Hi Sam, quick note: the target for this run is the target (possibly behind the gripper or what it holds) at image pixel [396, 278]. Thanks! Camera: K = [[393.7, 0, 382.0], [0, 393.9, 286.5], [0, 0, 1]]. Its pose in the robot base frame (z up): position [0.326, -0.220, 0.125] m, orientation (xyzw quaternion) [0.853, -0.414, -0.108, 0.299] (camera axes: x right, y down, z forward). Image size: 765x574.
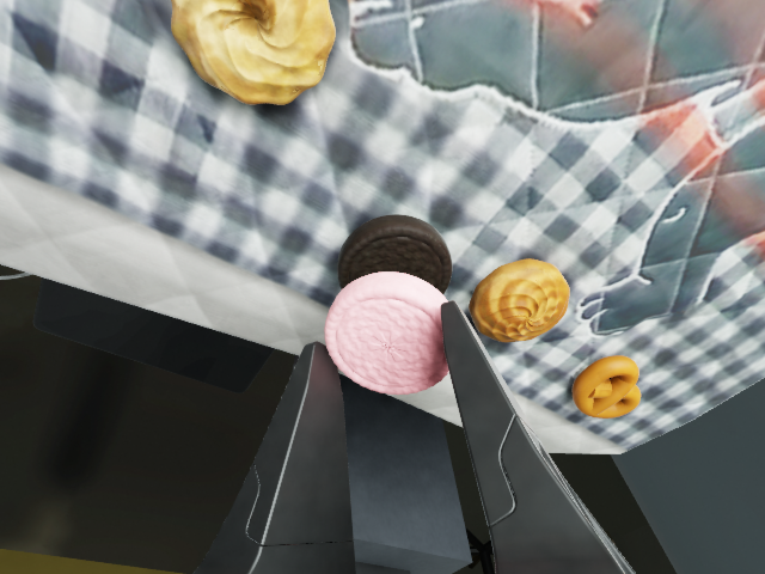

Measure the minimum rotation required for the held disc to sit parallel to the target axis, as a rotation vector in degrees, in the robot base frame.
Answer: [15, 4, 0]

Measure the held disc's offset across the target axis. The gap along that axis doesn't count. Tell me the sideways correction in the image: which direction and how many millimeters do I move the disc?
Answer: Right, 3 mm

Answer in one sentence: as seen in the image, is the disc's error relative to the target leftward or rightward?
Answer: Its error is leftward.

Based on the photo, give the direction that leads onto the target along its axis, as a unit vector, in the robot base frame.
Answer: [0.00, 0.00, -1.00]

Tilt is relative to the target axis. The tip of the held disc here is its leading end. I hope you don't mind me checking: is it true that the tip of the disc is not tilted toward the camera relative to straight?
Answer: Yes

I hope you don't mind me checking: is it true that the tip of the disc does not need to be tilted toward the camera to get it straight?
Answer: No

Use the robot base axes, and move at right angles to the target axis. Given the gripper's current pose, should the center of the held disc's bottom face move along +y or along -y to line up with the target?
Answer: -y

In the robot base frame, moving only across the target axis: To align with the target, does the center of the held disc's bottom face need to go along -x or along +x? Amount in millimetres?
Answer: +x, 2 mm
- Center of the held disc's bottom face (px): (393, 326)
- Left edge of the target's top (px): (339, 286)
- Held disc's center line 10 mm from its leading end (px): (388, 347)
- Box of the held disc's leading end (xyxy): [332, 269, 458, 375]
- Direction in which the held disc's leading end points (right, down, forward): [0.18, -0.49, 0.85]
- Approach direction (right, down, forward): [-0.06, -0.60, 0.80]
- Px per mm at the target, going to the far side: 2.3
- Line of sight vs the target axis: 36 deg
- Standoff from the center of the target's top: 25 mm
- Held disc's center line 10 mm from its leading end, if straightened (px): (396, 350)
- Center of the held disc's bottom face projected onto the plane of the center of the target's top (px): (387, 278)
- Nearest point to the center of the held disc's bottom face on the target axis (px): (403, 326)
